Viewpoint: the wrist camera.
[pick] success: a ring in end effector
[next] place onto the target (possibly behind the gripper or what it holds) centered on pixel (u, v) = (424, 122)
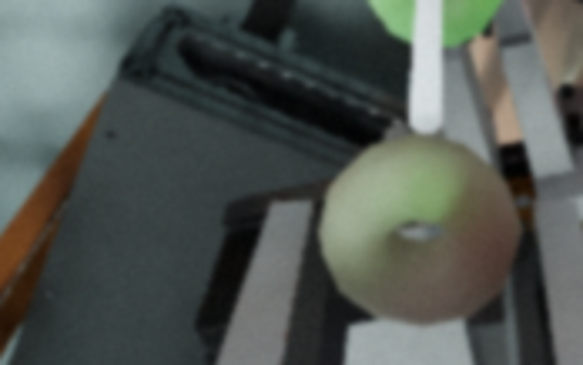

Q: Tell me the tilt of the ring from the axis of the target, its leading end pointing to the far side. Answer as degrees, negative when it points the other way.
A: +4
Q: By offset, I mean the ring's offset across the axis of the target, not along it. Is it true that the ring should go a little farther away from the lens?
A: No
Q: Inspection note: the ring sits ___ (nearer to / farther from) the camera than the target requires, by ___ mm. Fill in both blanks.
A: Farther from, 7.9 mm
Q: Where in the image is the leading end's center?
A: (421, 204)
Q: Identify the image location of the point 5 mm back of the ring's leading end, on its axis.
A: (419, 239)
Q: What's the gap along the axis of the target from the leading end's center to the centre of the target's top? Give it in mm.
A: 2.3 mm
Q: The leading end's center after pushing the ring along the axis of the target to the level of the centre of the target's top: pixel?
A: (422, 188)
